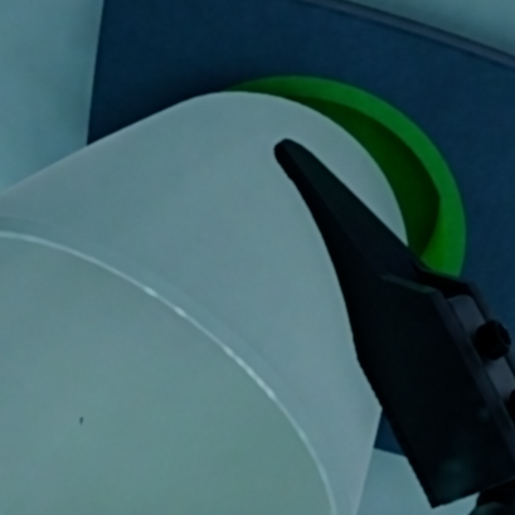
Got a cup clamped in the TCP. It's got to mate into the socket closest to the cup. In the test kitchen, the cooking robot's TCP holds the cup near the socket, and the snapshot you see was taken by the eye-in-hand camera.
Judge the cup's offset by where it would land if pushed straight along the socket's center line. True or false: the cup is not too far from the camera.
True

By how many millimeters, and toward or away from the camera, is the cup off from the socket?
2.4 mm toward the camera.

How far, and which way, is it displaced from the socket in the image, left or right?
10.1 mm left

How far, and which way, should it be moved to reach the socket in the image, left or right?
10.1 mm right

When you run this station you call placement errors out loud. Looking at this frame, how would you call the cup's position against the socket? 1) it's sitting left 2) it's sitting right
1

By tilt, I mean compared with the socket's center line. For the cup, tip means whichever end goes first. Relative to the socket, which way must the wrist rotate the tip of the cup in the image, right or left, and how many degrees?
Left, 7 degrees

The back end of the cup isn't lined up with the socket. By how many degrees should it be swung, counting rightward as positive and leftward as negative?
+7°

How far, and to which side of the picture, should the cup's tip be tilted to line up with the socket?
7° to the left
